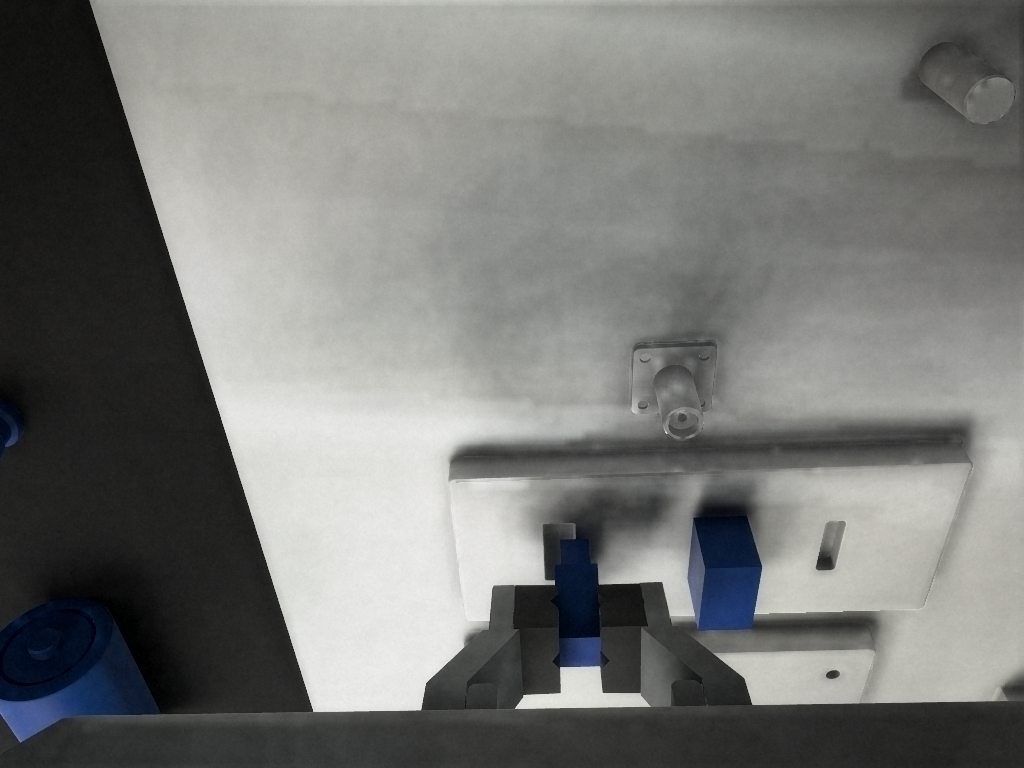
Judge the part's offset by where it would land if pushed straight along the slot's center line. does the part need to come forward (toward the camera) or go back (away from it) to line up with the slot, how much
forward, 4 mm
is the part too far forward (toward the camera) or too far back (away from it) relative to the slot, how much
too far back, 4 mm
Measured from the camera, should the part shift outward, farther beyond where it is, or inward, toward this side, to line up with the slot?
Inward
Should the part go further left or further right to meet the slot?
left
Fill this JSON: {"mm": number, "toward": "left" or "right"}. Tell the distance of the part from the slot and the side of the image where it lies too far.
{"mm": 4, "toward": "right"}
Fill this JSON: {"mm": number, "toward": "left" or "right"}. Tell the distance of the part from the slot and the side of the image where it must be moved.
{"mm": 4, "toward": "left"}
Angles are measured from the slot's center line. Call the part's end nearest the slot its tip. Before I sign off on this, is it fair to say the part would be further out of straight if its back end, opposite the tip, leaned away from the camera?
No
